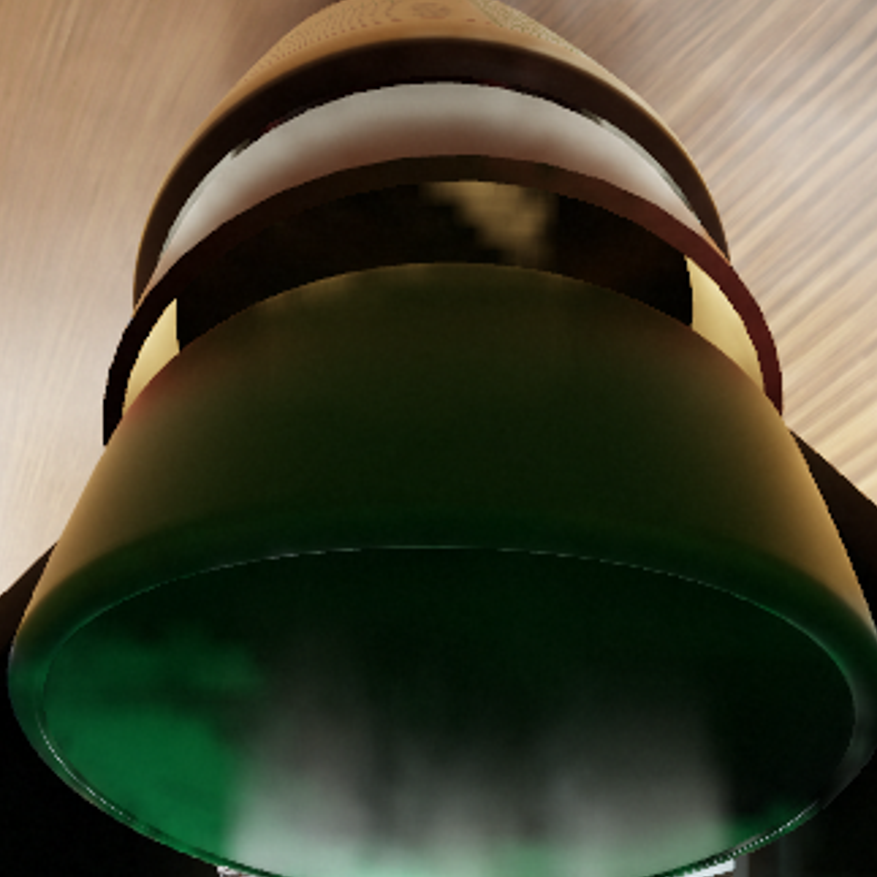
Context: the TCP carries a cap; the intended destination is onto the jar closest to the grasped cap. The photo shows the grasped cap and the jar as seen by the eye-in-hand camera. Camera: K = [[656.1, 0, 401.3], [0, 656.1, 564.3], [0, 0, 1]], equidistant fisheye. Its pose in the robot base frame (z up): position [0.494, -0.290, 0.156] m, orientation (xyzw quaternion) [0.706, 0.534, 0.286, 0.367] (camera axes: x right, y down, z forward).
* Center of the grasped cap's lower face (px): [451, 611]
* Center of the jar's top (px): [449, 493]
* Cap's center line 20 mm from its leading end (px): [444, 818]
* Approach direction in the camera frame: [-0.01, -0.82, 0.57]
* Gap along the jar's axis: 5.7 mm
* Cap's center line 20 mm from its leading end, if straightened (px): [463, 825]
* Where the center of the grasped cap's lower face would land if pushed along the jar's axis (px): [448, 560]
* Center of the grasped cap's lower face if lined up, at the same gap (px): [452, 547]

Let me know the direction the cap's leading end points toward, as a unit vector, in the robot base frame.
[0.13, 0.05, -0.99]

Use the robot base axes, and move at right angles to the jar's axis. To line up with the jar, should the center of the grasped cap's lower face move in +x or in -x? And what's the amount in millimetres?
-x, 9.9 mm

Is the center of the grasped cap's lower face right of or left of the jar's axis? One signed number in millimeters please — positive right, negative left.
-0.5

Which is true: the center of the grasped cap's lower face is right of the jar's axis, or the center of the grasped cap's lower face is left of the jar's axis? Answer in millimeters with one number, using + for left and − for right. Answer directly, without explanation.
0.5

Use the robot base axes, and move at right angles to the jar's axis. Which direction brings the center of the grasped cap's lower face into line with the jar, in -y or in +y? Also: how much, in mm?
+y, 2.2 mm

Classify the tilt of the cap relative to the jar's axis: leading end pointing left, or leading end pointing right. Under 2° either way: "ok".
Right

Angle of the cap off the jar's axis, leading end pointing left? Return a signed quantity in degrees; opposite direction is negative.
-4

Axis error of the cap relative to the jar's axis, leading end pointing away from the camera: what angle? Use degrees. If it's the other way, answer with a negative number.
7

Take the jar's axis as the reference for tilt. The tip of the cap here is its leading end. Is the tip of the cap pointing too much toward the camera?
No

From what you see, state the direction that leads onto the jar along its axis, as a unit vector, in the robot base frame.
[0.00, 0.00, -1.00]

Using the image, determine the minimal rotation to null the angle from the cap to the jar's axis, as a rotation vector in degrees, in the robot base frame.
[-3, 7, 0]

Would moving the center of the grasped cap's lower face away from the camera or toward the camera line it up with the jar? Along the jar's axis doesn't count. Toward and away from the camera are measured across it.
Toward
